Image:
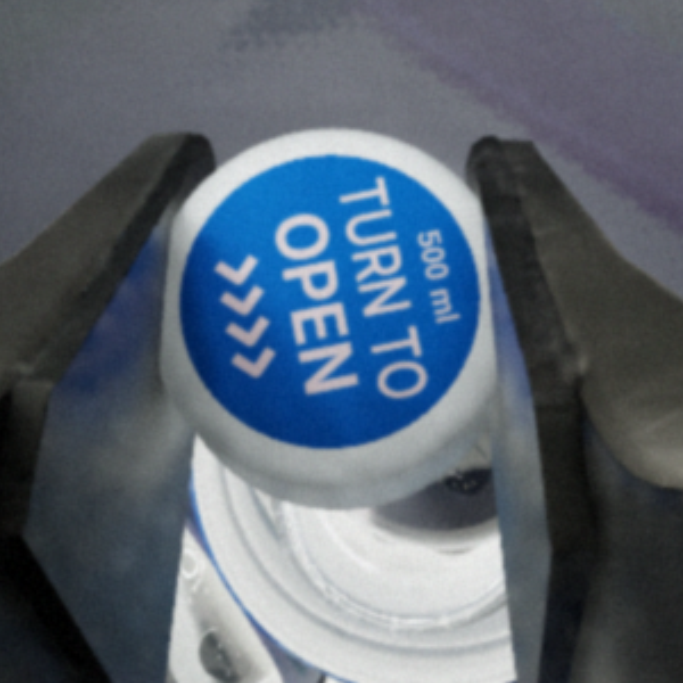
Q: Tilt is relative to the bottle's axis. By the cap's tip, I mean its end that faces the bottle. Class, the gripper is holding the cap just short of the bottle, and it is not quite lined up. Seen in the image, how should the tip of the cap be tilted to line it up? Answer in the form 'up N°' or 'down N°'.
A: up 12°

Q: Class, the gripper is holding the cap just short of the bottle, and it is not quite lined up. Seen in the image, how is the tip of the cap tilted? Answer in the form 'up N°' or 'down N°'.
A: down 12°

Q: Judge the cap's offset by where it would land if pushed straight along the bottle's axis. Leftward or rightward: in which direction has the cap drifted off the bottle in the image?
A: Leftward

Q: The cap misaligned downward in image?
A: No

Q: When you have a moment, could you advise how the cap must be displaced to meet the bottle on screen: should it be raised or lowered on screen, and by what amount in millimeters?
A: Lowered, 15.2 mm
